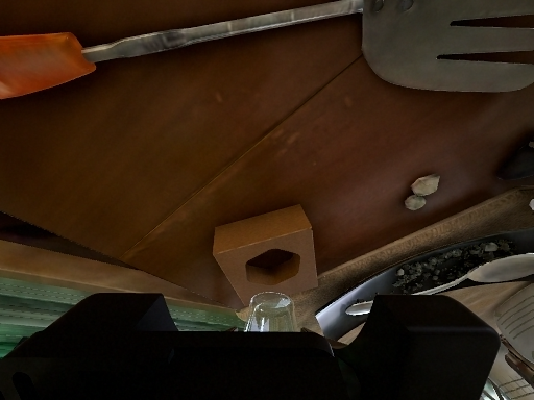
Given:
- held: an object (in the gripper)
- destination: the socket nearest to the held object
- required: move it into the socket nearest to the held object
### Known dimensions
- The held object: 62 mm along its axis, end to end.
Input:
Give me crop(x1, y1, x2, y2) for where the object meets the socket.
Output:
crop(180, 210, 330, 360)
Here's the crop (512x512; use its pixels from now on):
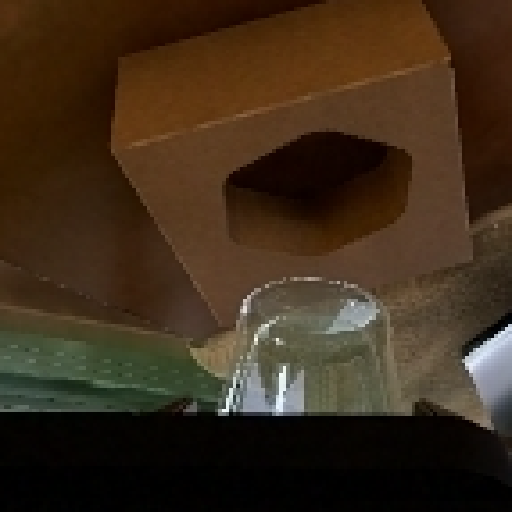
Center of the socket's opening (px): [318, 199]
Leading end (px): [314, 308]
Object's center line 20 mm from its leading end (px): [311, 403]
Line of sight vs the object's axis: 68°
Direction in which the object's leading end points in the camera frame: [0.06, -0.64, 0.77]
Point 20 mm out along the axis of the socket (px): [337, 285]
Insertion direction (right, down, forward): [-0.16, -0.56, 0.81]
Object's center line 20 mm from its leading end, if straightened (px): [330, 398]
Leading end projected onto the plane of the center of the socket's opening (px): [310, 282]

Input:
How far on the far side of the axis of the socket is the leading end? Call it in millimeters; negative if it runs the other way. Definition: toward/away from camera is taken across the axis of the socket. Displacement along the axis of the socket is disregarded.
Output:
33.9

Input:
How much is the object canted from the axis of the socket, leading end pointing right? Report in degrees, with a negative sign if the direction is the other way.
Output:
13

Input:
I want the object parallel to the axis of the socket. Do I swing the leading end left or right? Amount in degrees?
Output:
Left, 13°

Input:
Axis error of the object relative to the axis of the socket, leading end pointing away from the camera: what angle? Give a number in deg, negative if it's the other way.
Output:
-4

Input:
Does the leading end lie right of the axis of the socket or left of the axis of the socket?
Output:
Left

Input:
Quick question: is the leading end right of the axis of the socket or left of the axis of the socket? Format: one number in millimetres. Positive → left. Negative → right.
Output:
5.8
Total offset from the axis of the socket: 34.4 mm
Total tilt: 13°
